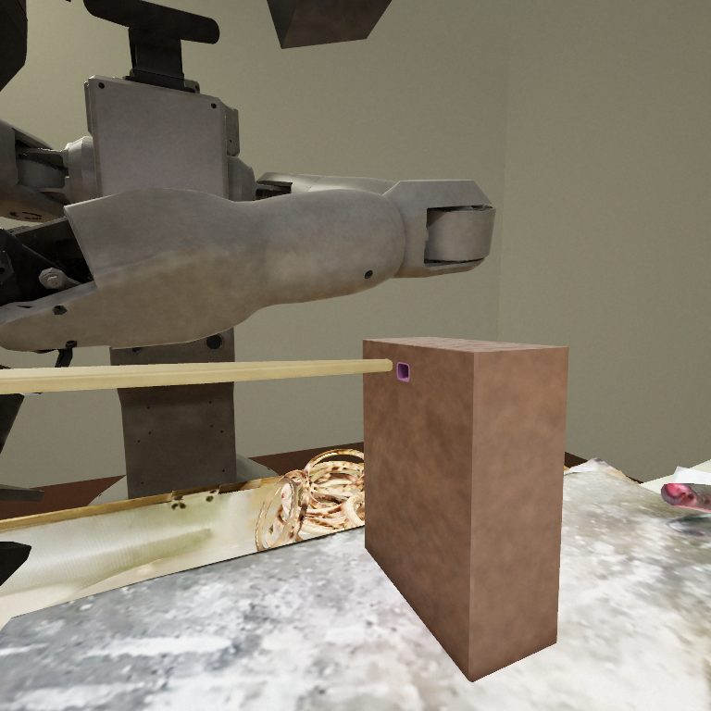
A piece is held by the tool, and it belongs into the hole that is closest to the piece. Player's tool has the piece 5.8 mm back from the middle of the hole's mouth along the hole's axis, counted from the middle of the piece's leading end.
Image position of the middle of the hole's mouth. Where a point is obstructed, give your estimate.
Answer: x=403, y=371
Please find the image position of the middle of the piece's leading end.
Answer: x=390, y=364
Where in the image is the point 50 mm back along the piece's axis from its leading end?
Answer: x=159, y=374
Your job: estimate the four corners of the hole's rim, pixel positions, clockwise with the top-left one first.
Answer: x=397, y=363, x=408, y=365, x=408, y=381, x=397, y=378
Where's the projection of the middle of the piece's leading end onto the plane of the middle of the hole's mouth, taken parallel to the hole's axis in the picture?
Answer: x=410, y=363
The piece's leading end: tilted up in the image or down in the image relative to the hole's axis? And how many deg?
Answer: Down, 1 degree
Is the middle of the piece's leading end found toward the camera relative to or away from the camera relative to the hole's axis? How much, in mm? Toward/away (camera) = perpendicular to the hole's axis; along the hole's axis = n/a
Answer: Toward, 4.1 mm
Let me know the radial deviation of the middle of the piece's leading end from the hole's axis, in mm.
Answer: 4.6 mm
